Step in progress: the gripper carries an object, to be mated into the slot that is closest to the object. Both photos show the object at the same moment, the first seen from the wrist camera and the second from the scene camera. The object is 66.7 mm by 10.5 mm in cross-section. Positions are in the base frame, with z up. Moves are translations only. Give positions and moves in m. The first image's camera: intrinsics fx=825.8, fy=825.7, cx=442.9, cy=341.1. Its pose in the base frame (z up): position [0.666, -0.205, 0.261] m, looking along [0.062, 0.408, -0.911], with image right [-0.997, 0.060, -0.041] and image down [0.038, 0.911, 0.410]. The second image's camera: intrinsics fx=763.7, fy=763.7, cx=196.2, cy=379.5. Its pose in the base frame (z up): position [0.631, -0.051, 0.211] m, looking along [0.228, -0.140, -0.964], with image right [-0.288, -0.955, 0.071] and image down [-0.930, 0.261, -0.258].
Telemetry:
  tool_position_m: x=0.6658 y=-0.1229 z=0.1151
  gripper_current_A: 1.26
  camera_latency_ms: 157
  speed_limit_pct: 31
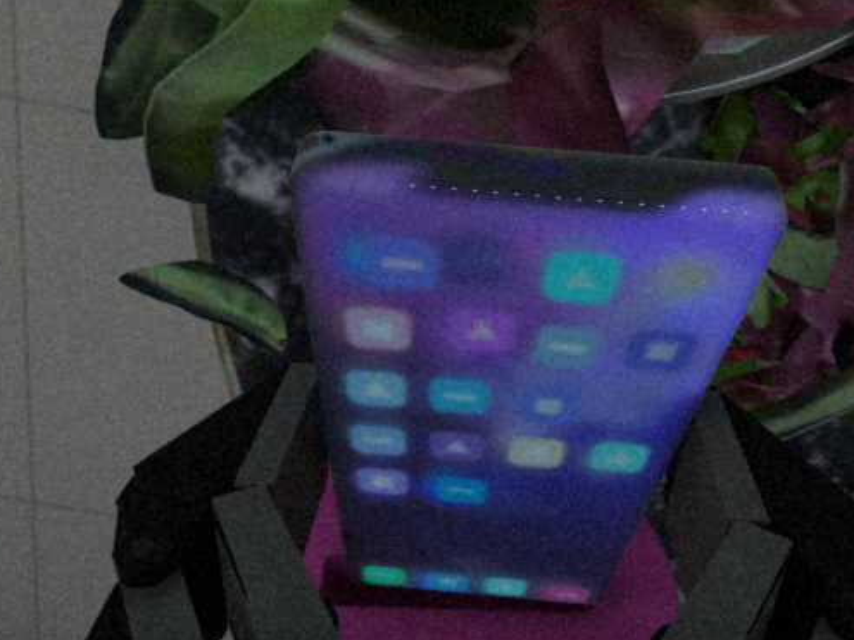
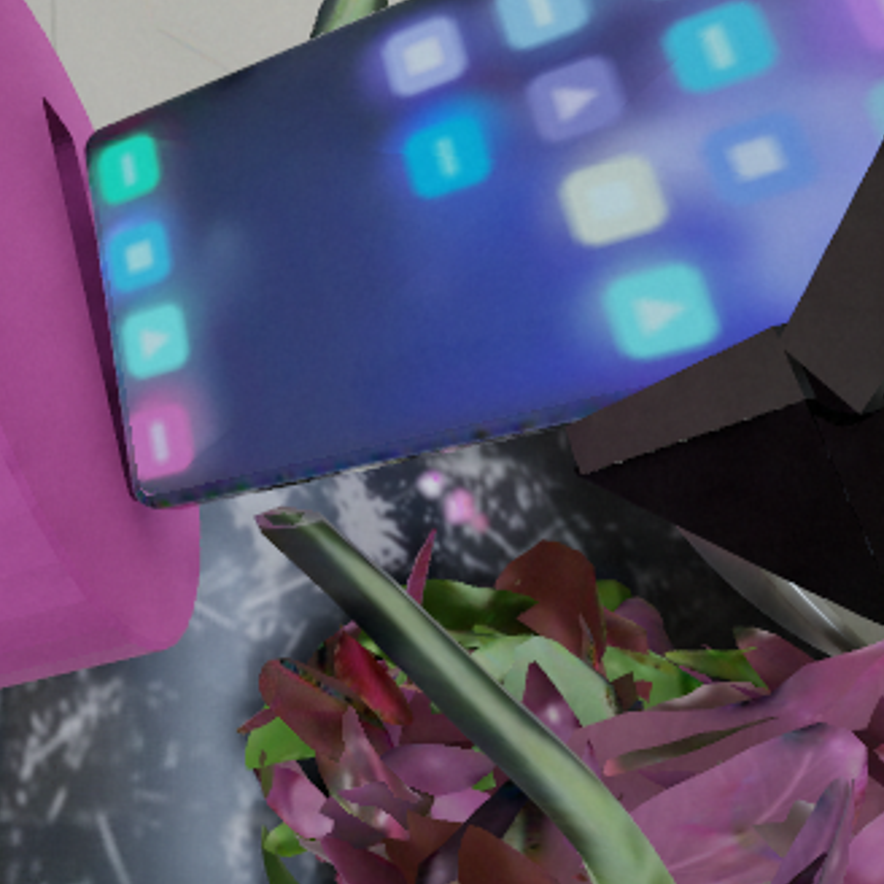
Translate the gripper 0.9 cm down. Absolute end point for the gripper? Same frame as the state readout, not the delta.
x=0.6658 y=-0.1229 z=0.1061

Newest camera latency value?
157 ms

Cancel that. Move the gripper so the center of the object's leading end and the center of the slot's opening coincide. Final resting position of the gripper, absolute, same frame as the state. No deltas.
x=0.6707 y=-0.1207 z=0.1145
